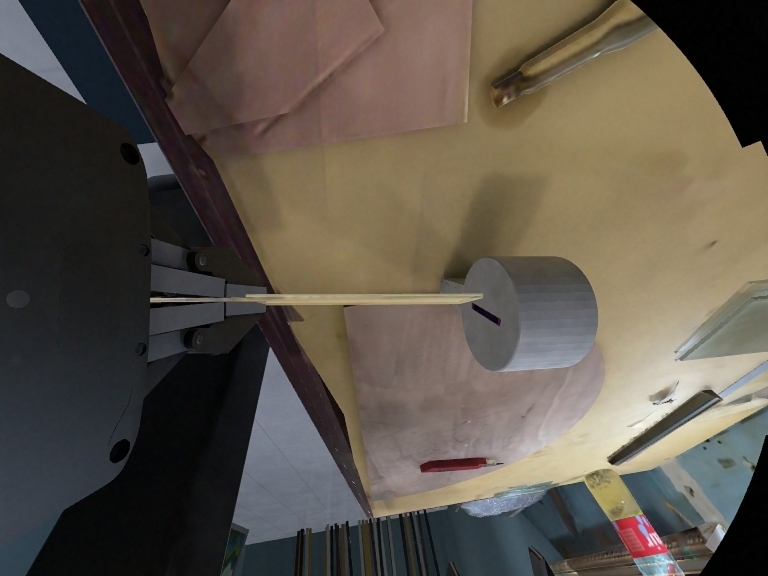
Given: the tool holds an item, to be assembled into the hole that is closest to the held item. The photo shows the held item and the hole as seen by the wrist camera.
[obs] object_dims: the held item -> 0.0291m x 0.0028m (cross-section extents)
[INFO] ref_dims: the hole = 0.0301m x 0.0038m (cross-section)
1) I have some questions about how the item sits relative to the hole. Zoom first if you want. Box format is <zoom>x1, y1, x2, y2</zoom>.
<zoom>310, 170, 550, 410</zoom>
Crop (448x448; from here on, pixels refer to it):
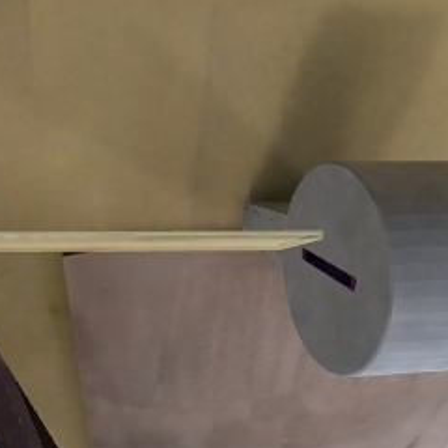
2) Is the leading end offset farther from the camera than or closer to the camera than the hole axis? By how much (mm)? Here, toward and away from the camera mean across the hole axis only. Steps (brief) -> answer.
Leading end at (303, 240), hole at (326, 267)
Gap along the axis ≈ 7.2 mm
Pushed straight in, it lands at (324, 240)
Its miss has a component of 0.5 px farther from the camera
Scale that way ≈ 1.53 px/mm
Offset = 0.5 / 1.53 = 0.3 mm
Answer: 0.3 mm farther
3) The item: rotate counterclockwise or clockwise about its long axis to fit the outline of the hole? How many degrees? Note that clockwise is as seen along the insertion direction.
22° clockwise
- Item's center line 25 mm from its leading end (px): (229, 241)
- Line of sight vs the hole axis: 62°
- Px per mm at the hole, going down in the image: 3.1
